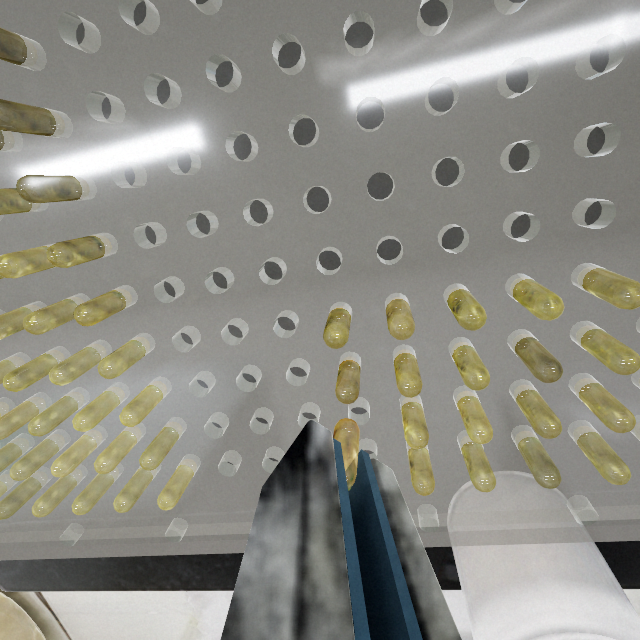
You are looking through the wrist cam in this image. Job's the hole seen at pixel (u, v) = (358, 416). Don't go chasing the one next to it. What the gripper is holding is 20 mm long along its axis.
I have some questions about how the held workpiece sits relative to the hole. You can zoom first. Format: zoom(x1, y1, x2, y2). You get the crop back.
zoom(220, 280, 420, 480)
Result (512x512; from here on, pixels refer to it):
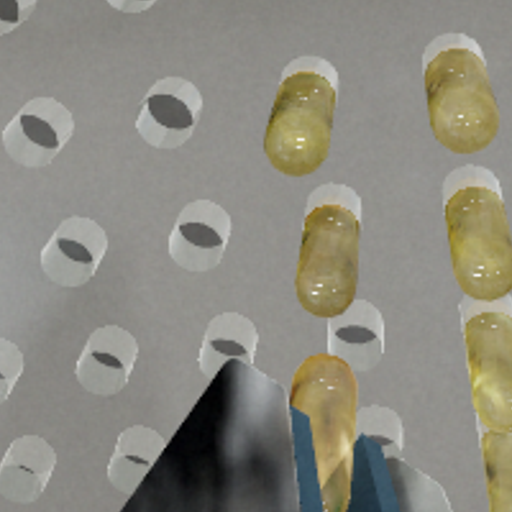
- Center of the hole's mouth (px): [354, 349]
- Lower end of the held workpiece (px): [326, 365]
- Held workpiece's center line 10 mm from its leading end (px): [318, 443]
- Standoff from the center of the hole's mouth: 17 mm
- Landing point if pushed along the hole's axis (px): [335, 270]
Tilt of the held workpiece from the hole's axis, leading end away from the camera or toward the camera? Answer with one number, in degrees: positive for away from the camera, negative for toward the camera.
-4
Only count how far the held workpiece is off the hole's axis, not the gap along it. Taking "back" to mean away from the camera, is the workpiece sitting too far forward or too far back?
too far forward
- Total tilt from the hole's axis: 4°
